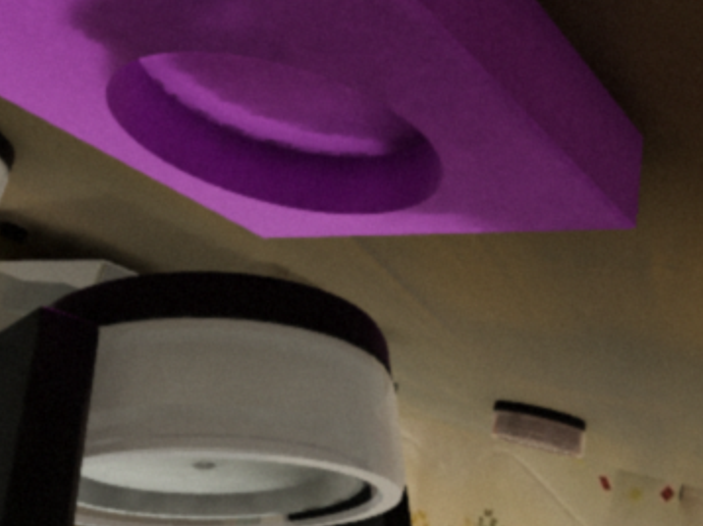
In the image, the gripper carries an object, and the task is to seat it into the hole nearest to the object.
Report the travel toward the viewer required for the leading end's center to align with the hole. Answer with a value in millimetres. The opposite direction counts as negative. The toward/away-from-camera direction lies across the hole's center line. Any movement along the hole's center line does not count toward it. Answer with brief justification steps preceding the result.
Leading end at [208, 351], hole at [269, 148]
Gap along the axis ≈ 36.9 mm
Pushed straight in, it lands at [264, 153]
Its miss has a component of 5.5 px away from the viewer
Scale that way ≈ 2.09 px/mm
Offset = 5.5 / 2.09 = 2.6 mm
So: +2.6
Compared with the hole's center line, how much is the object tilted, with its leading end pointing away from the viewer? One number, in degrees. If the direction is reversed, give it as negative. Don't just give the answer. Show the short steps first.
If it were straight, the object would be seen about 85° from end-on
It's seen about 68° from end-on
Its rear end leans 85 - 68 = 17° toward the viewer, so its leading end points away from the viewer
So: +17
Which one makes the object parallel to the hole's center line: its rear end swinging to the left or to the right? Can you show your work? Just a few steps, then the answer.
Leading end at [208, 351]
20 mm back along its center line: [203, 481]
If it were straight, that would be at [171, 479]
The difference has a component of 30.5 px to the right
At about 6.59 px/mm, that's 30.5 / 6.59 = 4.6 mm
Its rear end leans asin(4.6 / 20) = 13° that way, so its leading end points to the left
So: Left
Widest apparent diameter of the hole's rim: 349 px
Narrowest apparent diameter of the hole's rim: 138 px
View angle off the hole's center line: 67°
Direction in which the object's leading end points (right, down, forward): [0.00, -0.81, 0.58]
